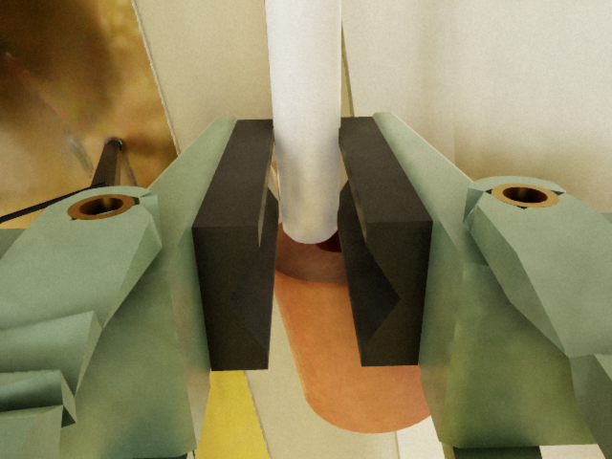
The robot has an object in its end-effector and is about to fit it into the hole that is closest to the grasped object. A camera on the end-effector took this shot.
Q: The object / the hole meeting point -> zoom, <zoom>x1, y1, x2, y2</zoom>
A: <zoom>140, 0, 470, 330</zoom>
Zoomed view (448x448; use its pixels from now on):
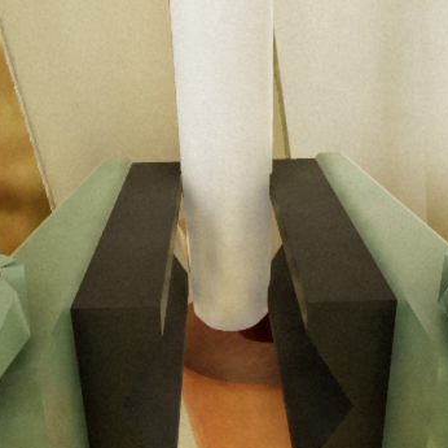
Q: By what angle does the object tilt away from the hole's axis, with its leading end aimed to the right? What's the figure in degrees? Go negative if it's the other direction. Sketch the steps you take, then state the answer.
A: Leading end at (232, 313)
30 mm back along its center line: (225, 129)
If it were straight, that would be at (189, 129)
The difference has a component of 35.4 px to the right
At about 7.21 px/mm, that's 35.4 / 7.21 = 4.9 mm
Its rear end leans asin(4.9 / 30) = 9° that way, so its leading end points to the left
So: -9
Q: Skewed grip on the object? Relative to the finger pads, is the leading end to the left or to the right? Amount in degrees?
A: right, 1 deg
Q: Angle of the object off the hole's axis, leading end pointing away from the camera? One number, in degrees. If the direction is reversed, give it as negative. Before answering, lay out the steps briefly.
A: If it were straight, the object would be seen about 62° from end-on
It's seen about 57° from end-on
Its rear end leans 62 - 57 = 5° nearer to the camera, so its leading end points further from the camera
So: +5
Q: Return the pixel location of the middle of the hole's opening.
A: (285, 313)
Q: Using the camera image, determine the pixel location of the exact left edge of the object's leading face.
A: (194, 316)
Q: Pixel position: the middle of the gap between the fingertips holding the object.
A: (225, 232)
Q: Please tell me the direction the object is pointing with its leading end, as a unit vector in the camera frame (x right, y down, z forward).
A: [0.04, 0.84, 0.54]
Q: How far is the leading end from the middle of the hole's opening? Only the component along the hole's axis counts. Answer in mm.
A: 2.0 mm
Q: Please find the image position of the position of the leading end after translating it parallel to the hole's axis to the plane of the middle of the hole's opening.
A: (234, 324)
